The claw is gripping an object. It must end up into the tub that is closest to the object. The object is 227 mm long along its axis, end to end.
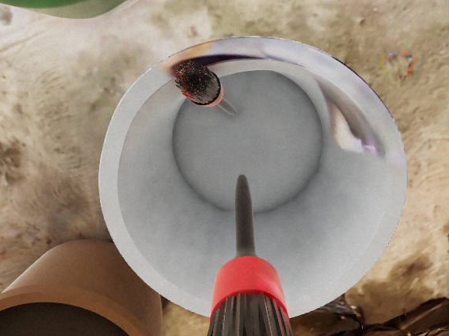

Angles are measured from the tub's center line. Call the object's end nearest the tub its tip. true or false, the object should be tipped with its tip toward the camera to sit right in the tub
false
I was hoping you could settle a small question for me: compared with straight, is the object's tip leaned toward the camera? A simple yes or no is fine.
Yes
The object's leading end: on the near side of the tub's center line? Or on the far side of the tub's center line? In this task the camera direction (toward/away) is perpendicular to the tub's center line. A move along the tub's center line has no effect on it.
Near side
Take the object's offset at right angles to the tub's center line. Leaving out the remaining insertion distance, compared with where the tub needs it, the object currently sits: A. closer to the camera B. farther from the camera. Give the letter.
A
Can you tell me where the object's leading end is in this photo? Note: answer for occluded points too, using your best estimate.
(241, 177)
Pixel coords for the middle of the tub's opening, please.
(253, 189)
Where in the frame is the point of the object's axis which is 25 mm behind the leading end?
(242, 190)
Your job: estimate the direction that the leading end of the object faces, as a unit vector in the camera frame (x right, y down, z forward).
[-0.02, -0.36, 0.93]
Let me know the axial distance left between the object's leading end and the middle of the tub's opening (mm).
31.9 mm
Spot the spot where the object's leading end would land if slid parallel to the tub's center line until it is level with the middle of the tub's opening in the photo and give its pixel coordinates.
(241, 163)
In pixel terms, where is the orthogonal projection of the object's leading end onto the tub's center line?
(255, 204)
